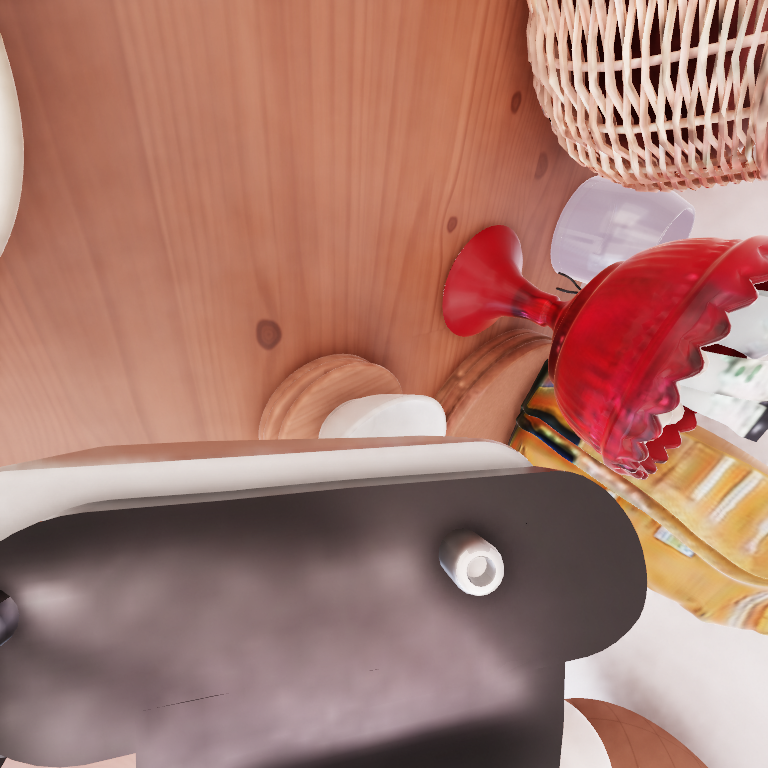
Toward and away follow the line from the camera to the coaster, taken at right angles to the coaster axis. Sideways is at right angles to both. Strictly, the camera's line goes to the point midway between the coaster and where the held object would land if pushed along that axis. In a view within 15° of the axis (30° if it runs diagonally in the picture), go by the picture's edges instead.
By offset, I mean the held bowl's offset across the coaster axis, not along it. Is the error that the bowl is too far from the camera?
No

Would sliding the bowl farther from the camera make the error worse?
No
